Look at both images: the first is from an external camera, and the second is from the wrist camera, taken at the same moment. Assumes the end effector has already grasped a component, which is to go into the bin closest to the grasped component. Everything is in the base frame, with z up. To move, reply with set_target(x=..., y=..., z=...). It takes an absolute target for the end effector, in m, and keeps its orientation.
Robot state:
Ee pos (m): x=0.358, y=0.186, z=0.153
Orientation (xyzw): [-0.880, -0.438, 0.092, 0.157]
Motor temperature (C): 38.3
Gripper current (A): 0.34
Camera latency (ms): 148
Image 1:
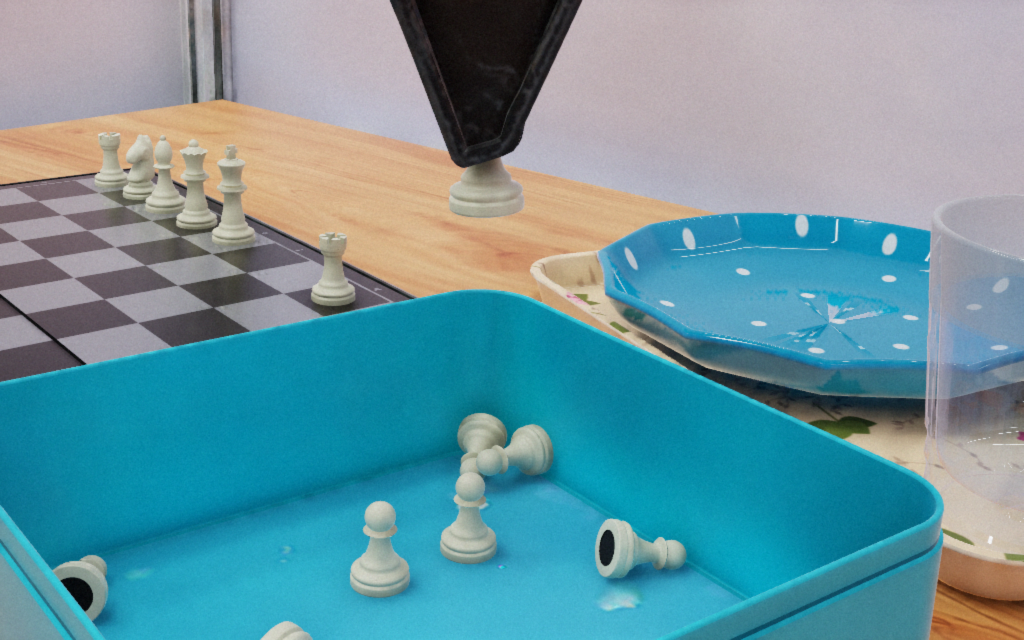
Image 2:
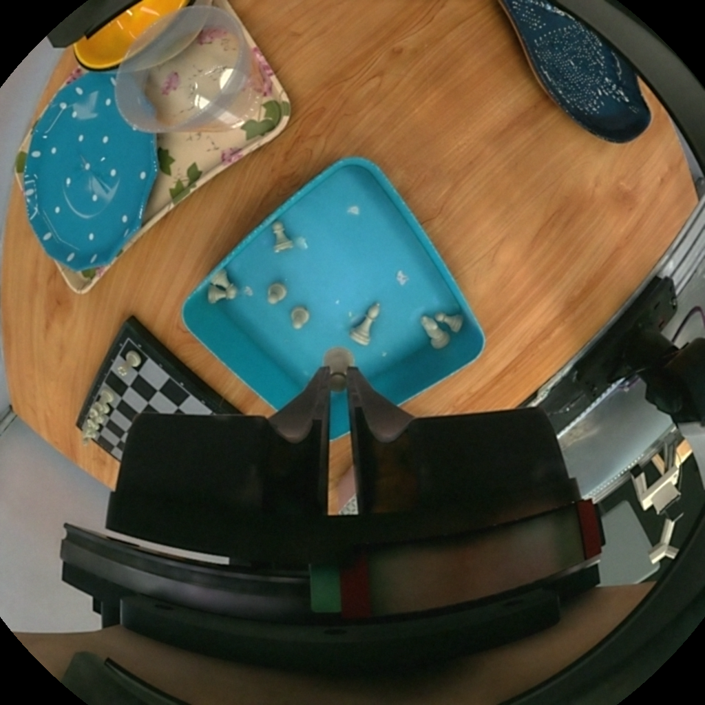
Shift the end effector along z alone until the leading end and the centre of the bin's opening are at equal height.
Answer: set_target(x=0.358, y=0.186, z=0.093)
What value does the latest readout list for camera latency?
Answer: 148 ms
